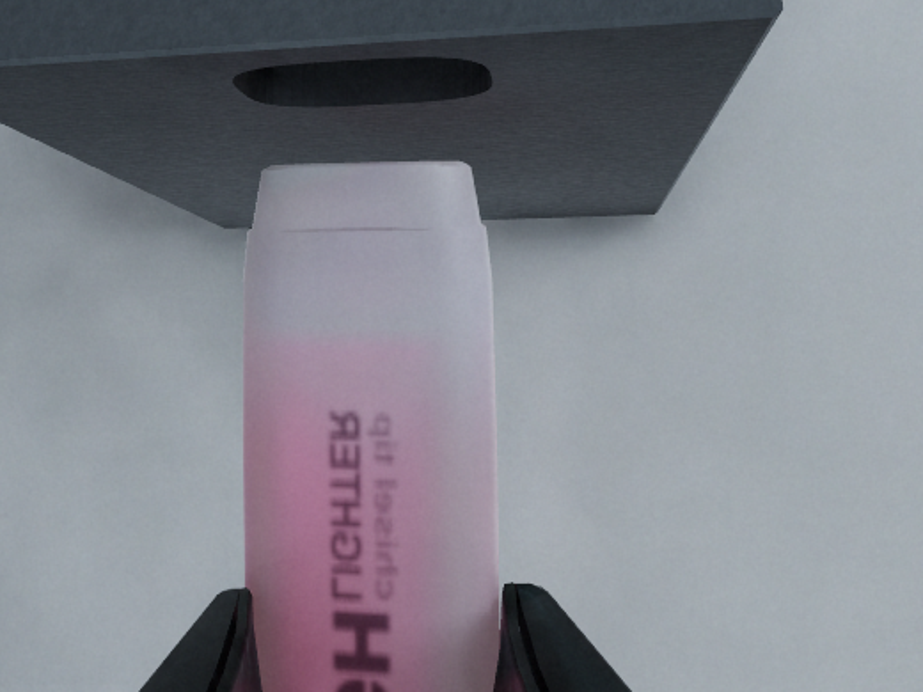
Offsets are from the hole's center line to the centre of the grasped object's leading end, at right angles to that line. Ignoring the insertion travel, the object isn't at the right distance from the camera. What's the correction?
Move it farther from the camera.
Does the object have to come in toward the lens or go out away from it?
out
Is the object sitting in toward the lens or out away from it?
in
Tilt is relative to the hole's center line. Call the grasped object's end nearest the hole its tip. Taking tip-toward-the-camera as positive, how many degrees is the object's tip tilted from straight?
11 degrees
